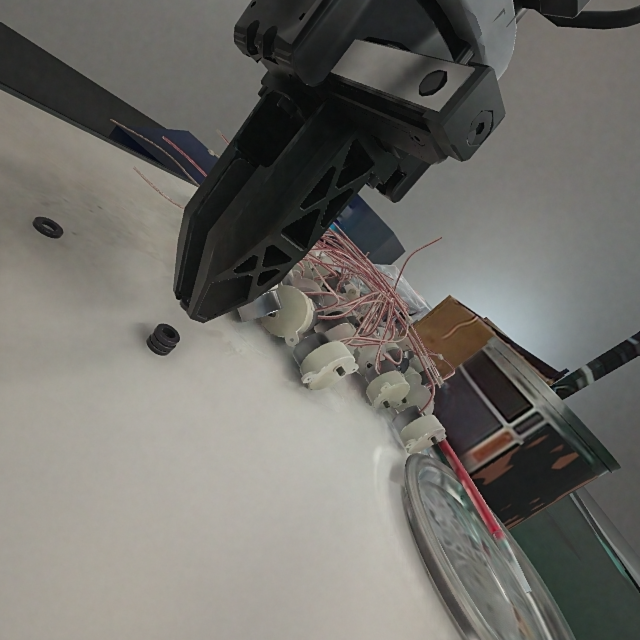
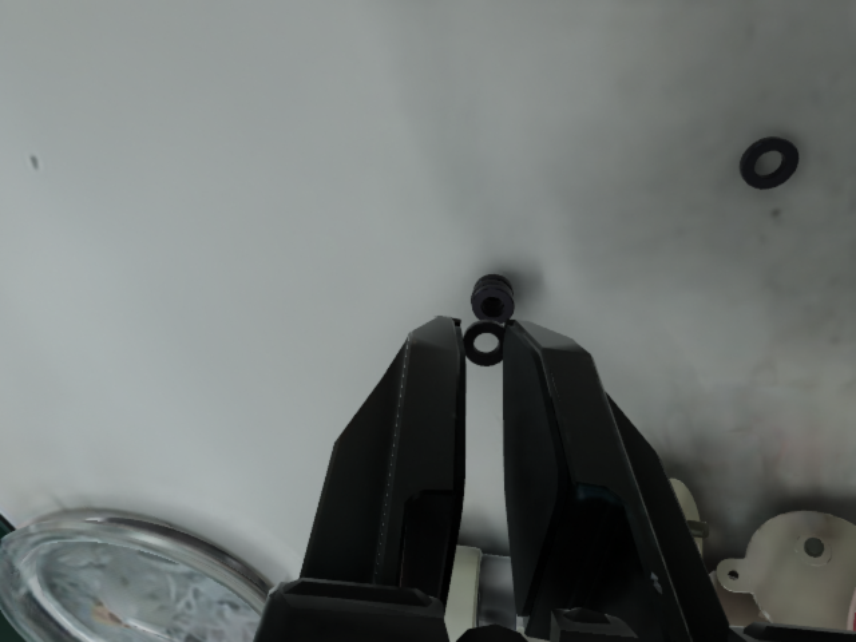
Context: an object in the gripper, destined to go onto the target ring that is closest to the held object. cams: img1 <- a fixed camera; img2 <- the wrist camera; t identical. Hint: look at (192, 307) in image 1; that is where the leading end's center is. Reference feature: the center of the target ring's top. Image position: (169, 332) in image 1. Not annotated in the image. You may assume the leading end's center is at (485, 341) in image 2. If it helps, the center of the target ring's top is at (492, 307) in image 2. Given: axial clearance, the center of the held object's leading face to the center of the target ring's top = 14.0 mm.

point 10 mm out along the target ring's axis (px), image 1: (185, 314)
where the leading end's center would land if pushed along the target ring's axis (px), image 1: (168, 333)
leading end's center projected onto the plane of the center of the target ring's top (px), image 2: (491, 306)
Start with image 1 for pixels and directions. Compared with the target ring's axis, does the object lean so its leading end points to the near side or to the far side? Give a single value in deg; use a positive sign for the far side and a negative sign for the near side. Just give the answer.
2.1
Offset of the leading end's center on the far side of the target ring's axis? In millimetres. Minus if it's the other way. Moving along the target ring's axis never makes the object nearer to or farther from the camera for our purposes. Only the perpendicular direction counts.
-0.4
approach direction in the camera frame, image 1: [-0.71, 0.65, 0.26]
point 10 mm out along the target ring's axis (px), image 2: (488, 331)
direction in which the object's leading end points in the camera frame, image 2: [0.05, -0.35, 0.94]
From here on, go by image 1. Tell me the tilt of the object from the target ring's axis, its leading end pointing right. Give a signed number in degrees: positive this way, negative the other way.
13.3
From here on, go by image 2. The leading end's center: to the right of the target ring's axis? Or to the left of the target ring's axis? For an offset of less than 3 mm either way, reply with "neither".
neither
